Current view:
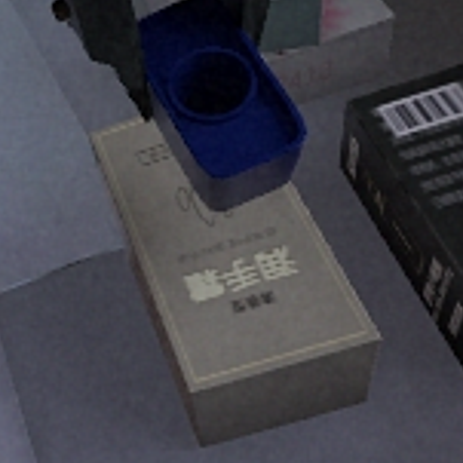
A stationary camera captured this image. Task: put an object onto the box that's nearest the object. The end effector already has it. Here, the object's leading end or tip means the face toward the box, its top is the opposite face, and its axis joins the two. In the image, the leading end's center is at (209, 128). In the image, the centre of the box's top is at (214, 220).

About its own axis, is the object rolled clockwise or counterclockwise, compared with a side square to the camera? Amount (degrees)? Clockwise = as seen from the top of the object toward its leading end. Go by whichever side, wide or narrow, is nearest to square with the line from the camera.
29.0° counterclockwise
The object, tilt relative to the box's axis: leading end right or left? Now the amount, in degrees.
3.3° left
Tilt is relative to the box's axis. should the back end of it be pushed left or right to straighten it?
left
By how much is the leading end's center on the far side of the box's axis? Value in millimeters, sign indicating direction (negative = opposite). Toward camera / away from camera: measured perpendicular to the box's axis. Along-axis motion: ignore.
4
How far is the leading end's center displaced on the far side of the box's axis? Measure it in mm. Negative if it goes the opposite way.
4
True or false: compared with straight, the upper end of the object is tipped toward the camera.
True
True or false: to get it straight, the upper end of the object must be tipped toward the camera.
False
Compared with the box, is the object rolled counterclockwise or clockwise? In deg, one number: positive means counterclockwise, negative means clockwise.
6.6
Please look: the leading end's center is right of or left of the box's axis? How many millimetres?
1 mm right
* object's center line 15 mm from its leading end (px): (210, 99)
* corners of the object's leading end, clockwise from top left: (129, 80), (209, 44), (299, 182), (209, 220)
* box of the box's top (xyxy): [88, 82, 381, 391]
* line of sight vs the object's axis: 27.4°
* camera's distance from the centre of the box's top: 25.7 cm
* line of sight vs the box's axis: 32.2°
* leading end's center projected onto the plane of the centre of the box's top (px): (216, 207)
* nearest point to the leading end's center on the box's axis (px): (206, 141)
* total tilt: 11.5°
